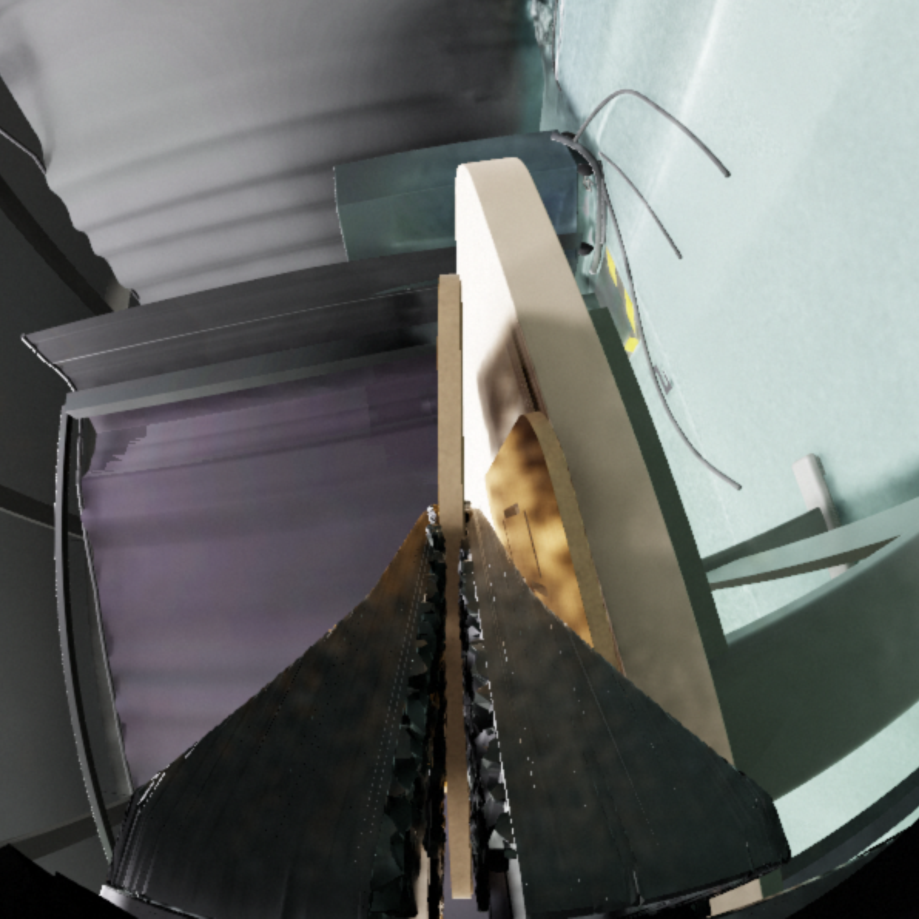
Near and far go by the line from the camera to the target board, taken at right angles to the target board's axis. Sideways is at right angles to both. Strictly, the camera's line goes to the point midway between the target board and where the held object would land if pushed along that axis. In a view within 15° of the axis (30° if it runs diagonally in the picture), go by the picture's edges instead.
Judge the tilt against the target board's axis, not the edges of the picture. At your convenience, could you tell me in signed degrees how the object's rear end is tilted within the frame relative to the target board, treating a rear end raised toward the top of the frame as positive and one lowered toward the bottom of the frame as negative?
+12°
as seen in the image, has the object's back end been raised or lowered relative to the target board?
it's been raised.
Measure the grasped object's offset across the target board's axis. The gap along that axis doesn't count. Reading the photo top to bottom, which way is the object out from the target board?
Toward the top
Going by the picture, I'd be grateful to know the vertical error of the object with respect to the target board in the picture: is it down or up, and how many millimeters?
Up, 34 mm
